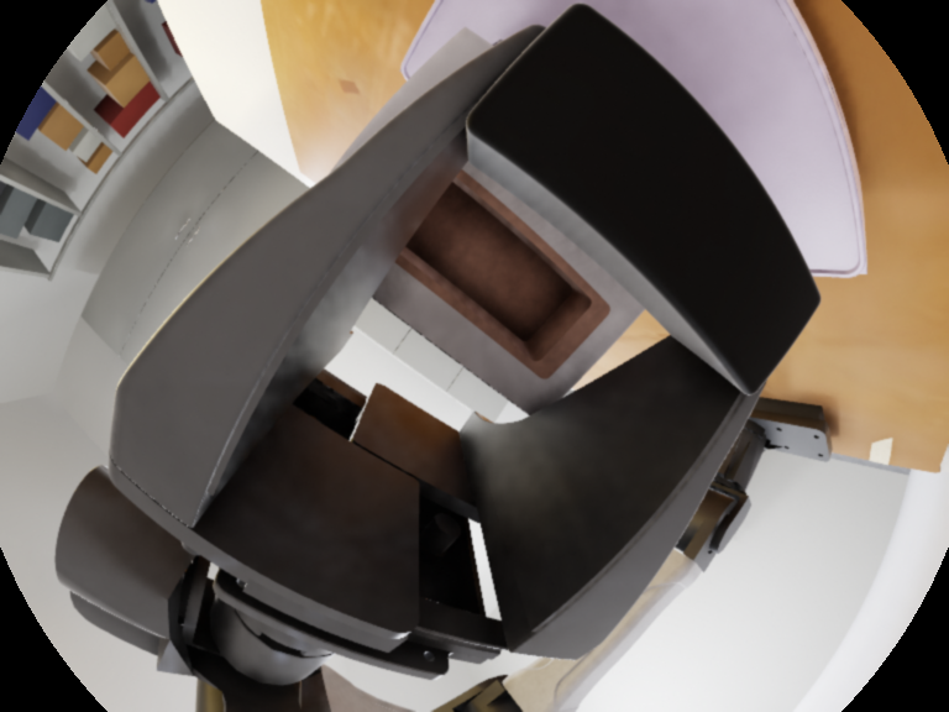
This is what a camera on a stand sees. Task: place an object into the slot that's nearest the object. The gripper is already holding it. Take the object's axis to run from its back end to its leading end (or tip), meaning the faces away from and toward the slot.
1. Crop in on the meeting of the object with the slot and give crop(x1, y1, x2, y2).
crop(290, 0, 790, 500)
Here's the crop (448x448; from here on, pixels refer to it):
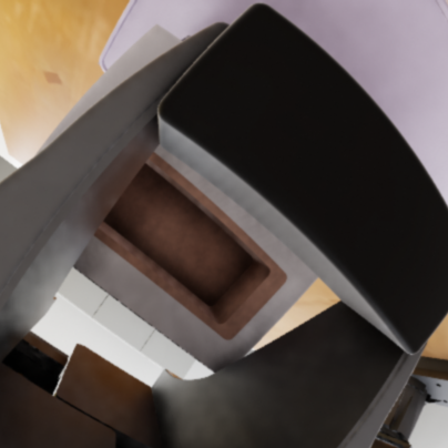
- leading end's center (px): [294, 189]
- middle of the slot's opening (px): [179, 239]
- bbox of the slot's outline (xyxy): [75, 143, 272, 326]
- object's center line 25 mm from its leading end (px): [373, 196]
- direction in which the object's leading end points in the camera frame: [-0.01, -0.40, 0.92]

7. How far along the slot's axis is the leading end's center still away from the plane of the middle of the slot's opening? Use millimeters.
Unclear from nearly end-on: about 25 to 36 mm. A side view would settle it.
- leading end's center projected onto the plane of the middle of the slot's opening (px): [250, 189]
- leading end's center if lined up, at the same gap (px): [194, 259]

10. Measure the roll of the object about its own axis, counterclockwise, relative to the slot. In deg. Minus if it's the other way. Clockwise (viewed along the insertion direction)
4

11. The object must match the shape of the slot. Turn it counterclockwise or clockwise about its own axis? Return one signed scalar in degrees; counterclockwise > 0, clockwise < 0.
-4

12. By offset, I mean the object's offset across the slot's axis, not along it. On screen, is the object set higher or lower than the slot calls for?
higher

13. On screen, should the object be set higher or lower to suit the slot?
lower

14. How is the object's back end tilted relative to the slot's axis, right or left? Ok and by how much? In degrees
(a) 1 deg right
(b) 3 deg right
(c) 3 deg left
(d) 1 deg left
c

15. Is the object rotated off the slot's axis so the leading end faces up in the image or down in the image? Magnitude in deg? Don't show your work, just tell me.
up, 1 deg
